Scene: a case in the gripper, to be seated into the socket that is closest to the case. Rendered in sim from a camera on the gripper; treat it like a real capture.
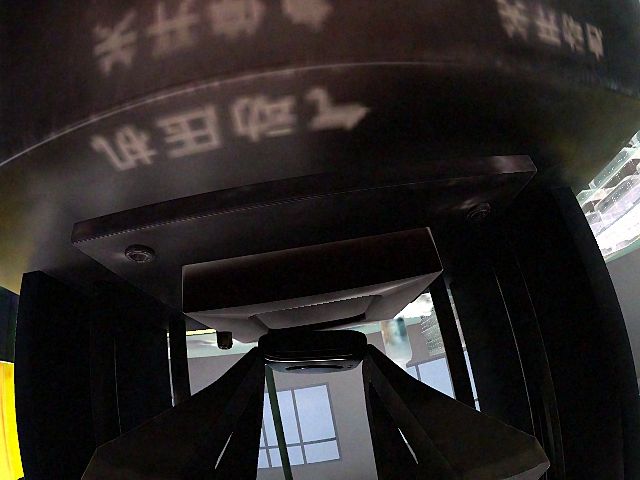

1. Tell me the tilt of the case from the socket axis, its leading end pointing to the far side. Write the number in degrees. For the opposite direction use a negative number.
+5
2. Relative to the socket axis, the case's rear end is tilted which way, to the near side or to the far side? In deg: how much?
Near side, 5 degrees
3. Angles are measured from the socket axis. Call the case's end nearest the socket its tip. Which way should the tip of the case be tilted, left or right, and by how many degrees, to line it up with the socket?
Left, 7 degrees
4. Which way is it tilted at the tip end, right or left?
right
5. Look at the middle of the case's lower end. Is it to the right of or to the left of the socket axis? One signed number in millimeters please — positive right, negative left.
-3
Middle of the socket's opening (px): (317, 319)
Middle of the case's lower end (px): (313, 343)
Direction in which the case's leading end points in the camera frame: [-0.04, -0.86, 0.51]
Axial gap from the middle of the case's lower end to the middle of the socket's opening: 9 mm
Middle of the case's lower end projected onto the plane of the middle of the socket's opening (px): (310, 322)
